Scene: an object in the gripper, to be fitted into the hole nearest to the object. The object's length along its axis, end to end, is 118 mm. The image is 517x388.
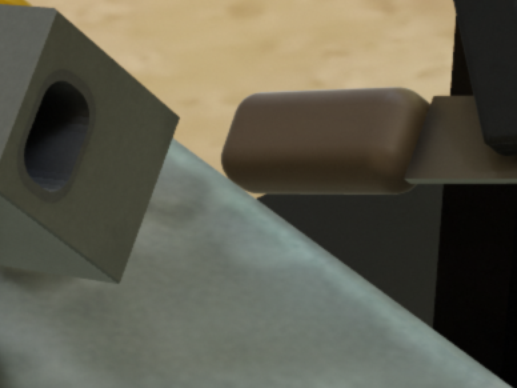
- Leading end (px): (240, 143)
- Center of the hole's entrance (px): (57, 136)
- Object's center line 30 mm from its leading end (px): (402, 141)
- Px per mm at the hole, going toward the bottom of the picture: 6.8
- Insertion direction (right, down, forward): [-0.77, -0.09, 0.63]
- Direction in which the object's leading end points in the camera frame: [-0.66, 0.01, 0.75]
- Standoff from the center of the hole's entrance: 30 mm
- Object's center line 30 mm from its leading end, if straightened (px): (422, 163)
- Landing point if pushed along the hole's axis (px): (75, 125)

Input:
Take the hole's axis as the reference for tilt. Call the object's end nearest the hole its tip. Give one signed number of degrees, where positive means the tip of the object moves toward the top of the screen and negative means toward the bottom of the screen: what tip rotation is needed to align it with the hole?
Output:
5

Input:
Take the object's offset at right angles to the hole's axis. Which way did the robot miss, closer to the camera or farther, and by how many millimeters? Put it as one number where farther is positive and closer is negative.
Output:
+4 mm

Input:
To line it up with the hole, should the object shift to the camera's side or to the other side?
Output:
the camera's side

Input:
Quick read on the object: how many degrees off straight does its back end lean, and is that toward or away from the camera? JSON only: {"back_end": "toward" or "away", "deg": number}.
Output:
{"back_end": "toward", "deg": 10}

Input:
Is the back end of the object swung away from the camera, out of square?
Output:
No
